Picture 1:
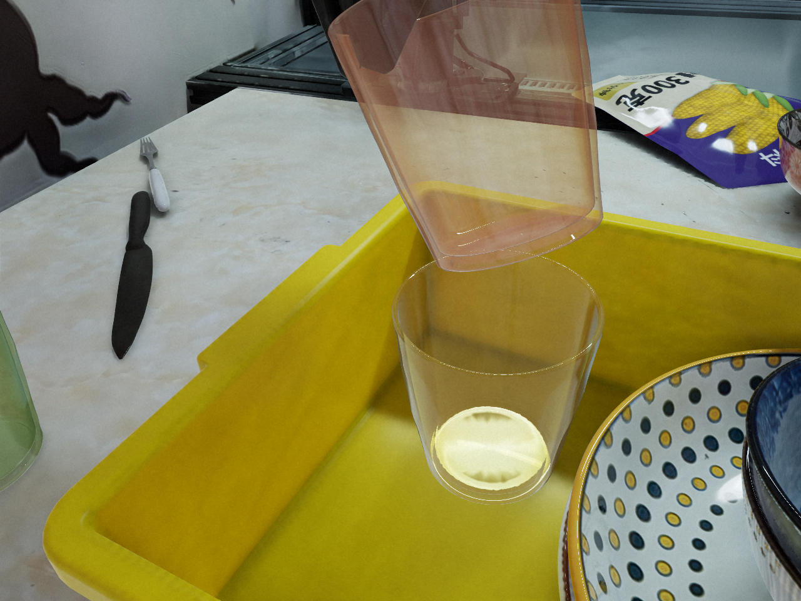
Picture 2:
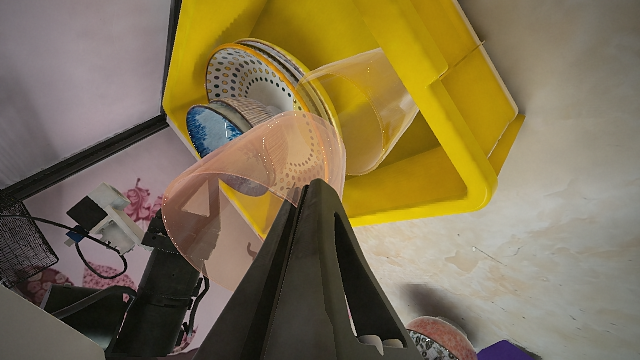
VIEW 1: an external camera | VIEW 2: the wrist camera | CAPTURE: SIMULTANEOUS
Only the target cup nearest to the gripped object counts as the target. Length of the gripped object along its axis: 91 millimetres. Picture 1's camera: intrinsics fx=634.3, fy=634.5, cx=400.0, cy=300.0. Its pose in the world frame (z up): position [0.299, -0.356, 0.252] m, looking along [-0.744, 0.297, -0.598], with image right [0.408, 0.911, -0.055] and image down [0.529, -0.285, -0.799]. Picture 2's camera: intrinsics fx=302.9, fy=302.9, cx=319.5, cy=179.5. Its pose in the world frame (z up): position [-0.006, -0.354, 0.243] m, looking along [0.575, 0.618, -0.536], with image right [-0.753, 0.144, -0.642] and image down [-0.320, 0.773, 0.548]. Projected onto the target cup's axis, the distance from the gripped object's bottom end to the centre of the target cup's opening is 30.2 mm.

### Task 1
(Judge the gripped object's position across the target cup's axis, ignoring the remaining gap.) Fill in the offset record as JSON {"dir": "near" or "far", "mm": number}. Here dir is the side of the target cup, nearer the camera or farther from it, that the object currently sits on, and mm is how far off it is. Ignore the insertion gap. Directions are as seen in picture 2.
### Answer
{"dir": "far", "mm": 7}
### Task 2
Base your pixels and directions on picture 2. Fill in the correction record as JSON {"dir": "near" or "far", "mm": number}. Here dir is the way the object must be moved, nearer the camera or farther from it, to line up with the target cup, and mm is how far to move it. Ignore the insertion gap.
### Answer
{"dir": "near", "mm": 7}
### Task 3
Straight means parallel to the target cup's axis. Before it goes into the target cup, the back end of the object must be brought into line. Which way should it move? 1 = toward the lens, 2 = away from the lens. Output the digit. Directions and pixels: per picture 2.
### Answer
2
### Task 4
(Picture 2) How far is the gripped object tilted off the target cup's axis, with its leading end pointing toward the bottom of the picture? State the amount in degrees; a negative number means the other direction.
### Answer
-11.6
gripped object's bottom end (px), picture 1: (518, 242)
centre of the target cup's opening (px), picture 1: (495, 304)
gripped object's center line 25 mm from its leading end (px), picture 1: (499, 177)
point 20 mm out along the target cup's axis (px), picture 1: (497, 262)
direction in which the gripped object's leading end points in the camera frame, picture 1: [0.32, 0.92, 0.24]
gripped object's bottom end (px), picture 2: (302, 152)
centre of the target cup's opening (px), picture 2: (334, 127)
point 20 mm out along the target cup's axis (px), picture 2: (316, 140)
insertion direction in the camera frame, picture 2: [0.64, -0.55, 0.54]
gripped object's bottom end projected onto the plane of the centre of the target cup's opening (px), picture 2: (329, 132)
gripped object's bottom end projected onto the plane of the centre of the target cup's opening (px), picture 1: (514, 307)
